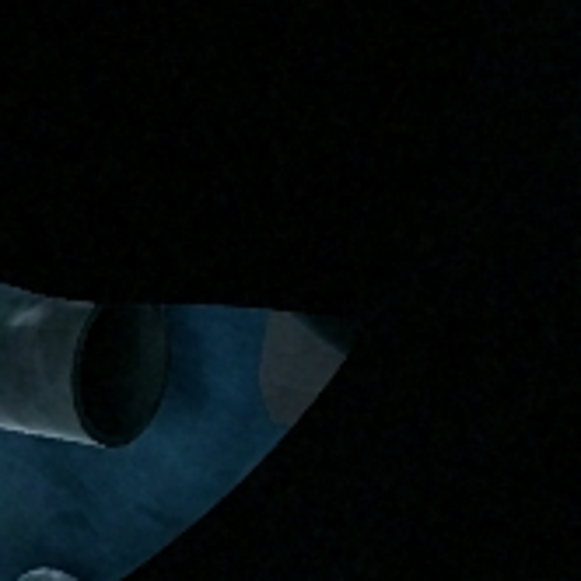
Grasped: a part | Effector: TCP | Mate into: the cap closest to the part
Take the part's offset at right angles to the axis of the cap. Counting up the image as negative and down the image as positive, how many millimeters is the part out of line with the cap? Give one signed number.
-4.7 mm

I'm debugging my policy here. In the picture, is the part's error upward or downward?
Upward

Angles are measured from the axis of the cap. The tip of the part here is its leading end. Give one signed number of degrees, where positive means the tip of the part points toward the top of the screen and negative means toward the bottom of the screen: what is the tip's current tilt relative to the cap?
7.3

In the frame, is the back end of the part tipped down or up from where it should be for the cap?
down
